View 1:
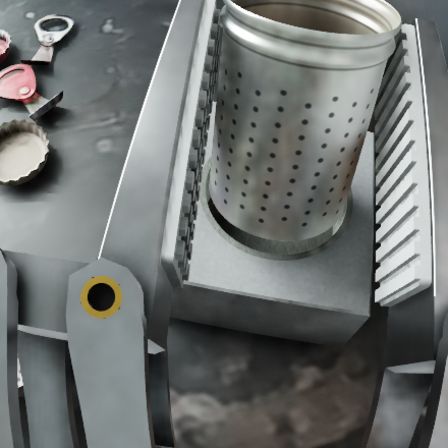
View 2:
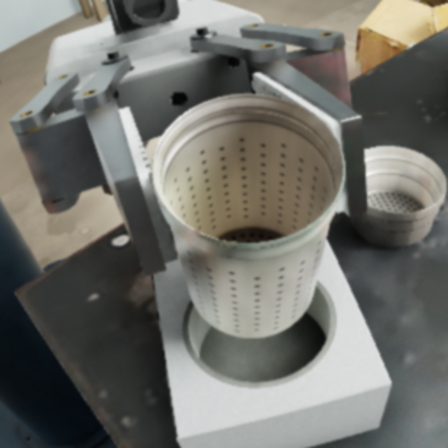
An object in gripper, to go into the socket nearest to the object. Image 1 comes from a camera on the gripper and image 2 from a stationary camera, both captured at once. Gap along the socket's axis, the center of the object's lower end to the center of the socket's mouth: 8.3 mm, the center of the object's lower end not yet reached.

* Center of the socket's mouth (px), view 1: x=277, y=190
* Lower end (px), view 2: x=251, y=280
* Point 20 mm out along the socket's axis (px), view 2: x=251, y=273

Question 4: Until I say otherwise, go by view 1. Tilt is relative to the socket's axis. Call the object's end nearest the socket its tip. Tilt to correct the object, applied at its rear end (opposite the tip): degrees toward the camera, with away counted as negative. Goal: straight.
15°

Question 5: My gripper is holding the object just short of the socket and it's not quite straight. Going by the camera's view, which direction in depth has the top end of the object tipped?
Away from the camera
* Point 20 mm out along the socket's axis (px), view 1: x=289, y=146
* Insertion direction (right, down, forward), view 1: [-0.11, 0.57, 0.81]
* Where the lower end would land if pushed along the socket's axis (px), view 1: x=272, y=212

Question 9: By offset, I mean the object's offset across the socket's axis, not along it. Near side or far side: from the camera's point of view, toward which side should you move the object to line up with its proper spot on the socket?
Far side

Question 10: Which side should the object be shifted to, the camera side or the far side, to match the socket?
The far side, 8 mm.
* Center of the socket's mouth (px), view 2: x=258, y=319
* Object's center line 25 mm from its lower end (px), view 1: x=292, y=115
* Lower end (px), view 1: x=276, y=195
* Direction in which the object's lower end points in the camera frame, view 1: [-0.12, 0.77, 0.63]
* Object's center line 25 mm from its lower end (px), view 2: x=250, y=235
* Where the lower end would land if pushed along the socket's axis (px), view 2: x=254, y=298
